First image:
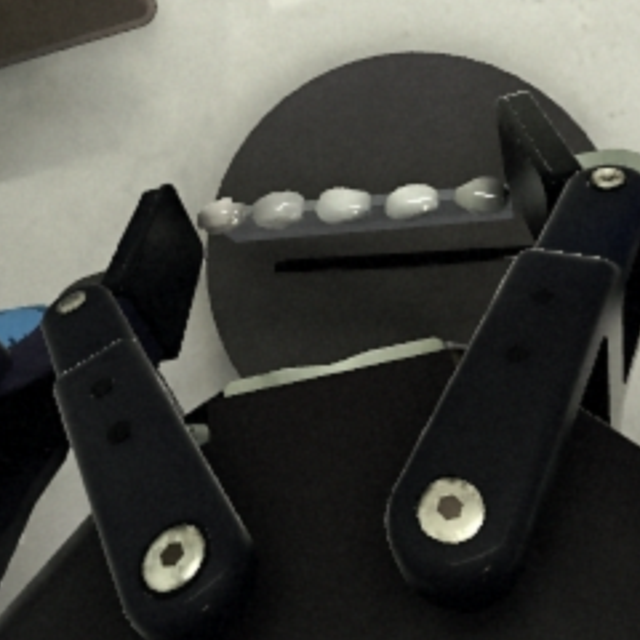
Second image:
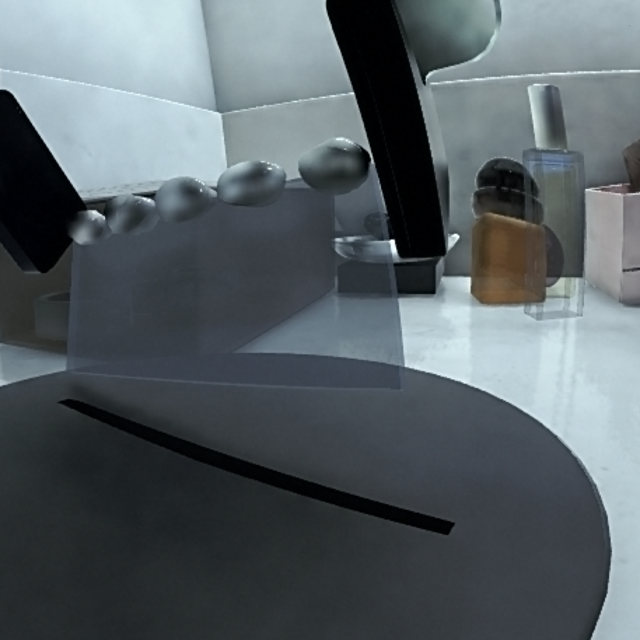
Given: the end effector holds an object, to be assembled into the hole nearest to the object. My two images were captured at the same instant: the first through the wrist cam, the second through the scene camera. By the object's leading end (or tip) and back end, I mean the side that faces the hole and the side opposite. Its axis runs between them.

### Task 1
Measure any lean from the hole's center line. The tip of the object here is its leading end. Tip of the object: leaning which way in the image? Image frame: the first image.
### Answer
Right
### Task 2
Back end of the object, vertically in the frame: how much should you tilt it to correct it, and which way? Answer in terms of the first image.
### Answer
7°, down
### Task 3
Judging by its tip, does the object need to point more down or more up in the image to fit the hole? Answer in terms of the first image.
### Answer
up
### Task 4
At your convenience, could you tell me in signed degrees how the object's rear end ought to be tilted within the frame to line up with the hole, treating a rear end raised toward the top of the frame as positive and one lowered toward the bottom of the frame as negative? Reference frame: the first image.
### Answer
-7°
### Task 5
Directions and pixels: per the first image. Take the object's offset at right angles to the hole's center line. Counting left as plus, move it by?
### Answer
-11.6 mm
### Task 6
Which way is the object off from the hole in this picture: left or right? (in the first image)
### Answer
left
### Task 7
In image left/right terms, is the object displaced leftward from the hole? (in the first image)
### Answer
Yes
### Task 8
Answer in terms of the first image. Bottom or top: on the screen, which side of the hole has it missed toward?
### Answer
top
